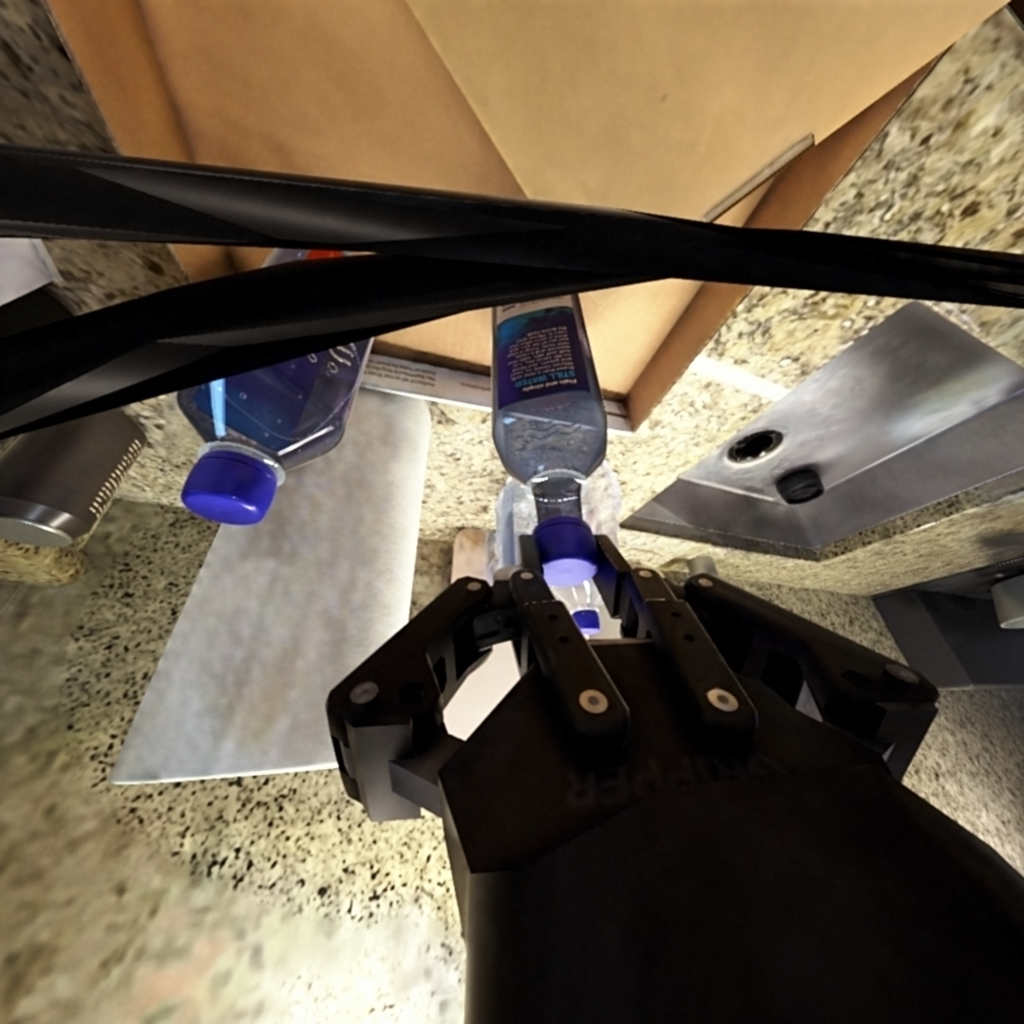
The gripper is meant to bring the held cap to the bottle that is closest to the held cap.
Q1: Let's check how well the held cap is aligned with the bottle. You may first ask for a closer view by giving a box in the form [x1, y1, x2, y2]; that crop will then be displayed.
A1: [500, 480, 610, 590]
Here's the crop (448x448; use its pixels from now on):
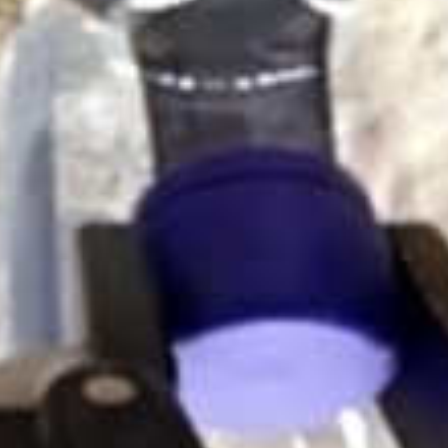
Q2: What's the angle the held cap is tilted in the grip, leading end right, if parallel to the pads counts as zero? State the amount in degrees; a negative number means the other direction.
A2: 1
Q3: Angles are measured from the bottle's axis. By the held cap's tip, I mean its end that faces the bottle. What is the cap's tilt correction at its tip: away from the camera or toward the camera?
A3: The tip needs 8° toward the camera.
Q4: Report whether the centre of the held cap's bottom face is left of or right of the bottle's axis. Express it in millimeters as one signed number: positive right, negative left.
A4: -0.2
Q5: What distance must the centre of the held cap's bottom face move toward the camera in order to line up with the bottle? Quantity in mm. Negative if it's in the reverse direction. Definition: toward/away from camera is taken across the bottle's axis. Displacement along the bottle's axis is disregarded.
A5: -0.1
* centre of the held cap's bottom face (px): (248, 217)
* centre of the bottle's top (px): (244, 166)
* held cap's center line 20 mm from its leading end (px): (266, 366)
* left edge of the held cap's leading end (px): (126, 230)
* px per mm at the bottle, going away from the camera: 3.9
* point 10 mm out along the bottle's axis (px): (252, 240)
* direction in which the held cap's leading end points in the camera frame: [-0.01, -0.78, 0.62]
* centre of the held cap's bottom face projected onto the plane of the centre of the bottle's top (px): (242, 166)
